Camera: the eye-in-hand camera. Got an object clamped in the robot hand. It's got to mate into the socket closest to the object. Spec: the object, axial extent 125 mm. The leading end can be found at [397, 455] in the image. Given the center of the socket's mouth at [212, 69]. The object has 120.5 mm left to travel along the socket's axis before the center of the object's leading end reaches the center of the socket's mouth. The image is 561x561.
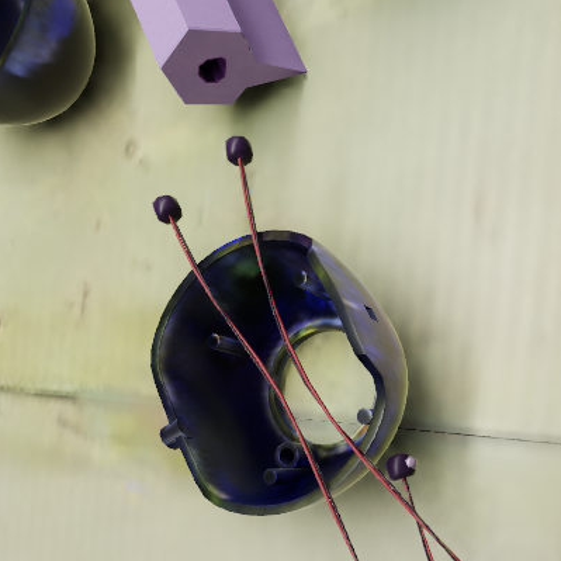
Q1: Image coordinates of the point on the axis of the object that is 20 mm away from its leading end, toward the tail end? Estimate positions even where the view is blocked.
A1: [426, 540]
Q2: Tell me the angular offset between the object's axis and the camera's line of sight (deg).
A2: 79°
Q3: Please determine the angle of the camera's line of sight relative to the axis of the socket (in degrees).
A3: 44°
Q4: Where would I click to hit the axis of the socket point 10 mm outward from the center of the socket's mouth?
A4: [224, 98]
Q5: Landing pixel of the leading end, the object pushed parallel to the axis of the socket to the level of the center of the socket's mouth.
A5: [215, 53]
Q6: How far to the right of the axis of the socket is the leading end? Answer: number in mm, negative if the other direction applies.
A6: 2.6
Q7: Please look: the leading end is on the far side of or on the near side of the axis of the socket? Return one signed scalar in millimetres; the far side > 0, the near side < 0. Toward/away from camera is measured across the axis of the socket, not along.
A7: -4.5
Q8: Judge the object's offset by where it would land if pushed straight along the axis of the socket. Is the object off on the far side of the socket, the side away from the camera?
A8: No
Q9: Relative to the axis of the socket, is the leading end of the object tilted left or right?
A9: right
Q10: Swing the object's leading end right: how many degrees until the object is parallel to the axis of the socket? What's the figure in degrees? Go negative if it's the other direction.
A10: -6
